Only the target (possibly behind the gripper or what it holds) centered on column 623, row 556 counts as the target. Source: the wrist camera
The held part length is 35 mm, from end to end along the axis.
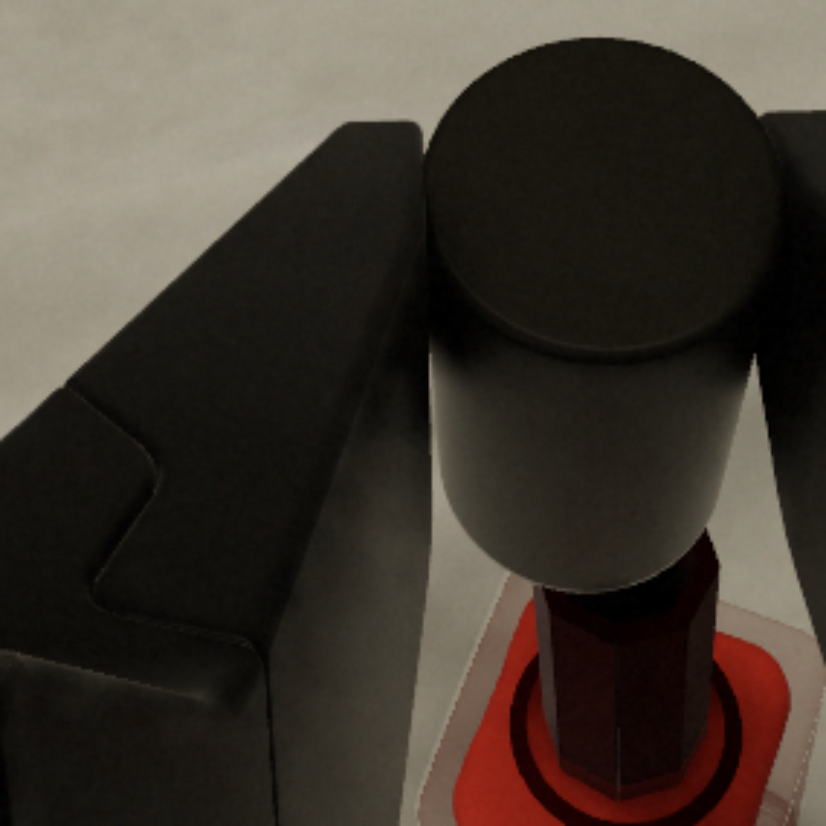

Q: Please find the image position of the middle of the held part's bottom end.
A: (580, 455)
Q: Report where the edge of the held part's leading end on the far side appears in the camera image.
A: (578, 325)
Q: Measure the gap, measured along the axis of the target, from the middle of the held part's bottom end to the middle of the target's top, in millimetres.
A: 20 mm
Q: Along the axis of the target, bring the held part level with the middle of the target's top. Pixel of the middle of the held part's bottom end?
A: (585, 591)
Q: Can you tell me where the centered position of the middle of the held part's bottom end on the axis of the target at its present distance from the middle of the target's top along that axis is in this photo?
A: (623, 417)
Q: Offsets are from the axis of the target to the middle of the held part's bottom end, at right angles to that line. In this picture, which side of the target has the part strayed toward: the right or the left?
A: It has strayed toward the left.
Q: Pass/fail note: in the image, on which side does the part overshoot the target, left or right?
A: Left
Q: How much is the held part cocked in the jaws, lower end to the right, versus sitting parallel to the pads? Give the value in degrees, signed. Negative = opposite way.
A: 2
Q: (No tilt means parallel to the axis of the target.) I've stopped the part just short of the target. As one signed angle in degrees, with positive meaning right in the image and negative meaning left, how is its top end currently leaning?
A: 3°
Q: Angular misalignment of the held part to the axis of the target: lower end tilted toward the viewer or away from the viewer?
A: away
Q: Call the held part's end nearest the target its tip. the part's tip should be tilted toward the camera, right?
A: yes
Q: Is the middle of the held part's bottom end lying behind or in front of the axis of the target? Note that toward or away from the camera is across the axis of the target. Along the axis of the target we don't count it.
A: in front
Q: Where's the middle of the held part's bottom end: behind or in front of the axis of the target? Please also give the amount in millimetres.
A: in front, 3 mm
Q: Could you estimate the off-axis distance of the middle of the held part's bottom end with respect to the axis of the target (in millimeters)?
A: 4 mm
